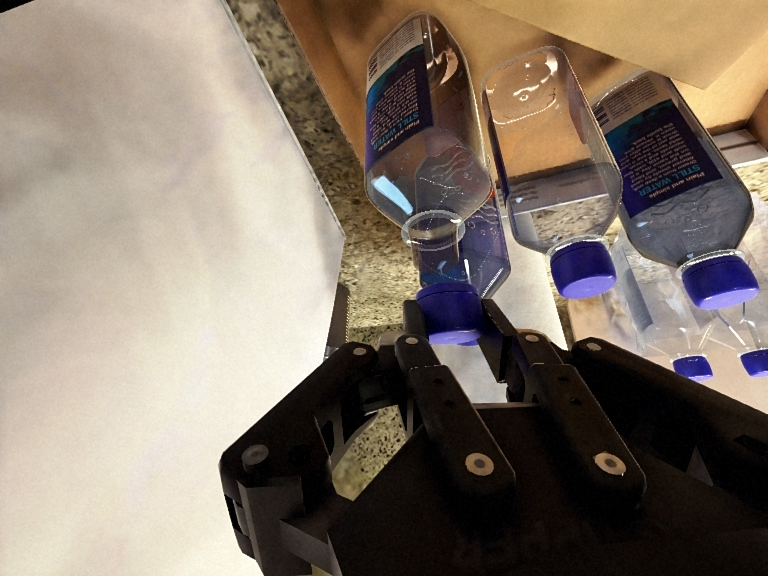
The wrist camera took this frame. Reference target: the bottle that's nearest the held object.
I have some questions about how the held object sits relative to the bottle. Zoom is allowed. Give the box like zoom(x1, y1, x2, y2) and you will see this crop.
zoom(350, 200, 510, 360)
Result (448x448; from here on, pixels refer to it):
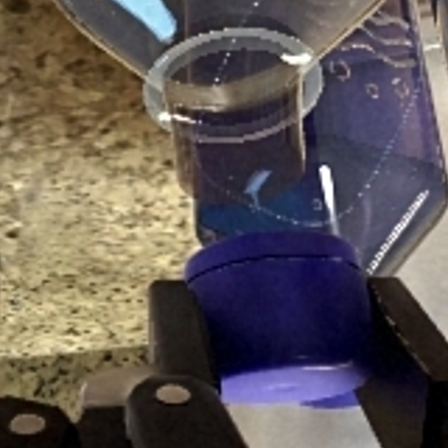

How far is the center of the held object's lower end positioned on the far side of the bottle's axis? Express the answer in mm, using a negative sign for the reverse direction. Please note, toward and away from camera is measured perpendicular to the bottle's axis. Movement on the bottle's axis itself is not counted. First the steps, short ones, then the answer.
Leading end at (268,260), bottle at (240,173)
Gap along the axis ≈ 18.1 mm
Pushed straight on, it lands at (259,170)
Its miss has a component of 0.8 px closer to the camera
Scale that way ≈ 3.05 px/mm
Offset = 0.8 / 3.05 = 0.3 mm
Answer: -0.3

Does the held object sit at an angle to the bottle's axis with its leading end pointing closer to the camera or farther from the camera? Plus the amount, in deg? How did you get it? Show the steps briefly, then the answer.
If it were straight, the held object would be seen about 62° from end-on
It's seen about 70° from end-on
Its rear end leans 70 - 62 = 8° farther from the camera, so its leading end points closer to the camera
Answer: closer, 8°
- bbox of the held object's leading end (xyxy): [182, 227, 357, 288]
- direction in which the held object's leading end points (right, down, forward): [-0.03, -0.93, 0.36]
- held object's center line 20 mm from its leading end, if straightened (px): (280,371)
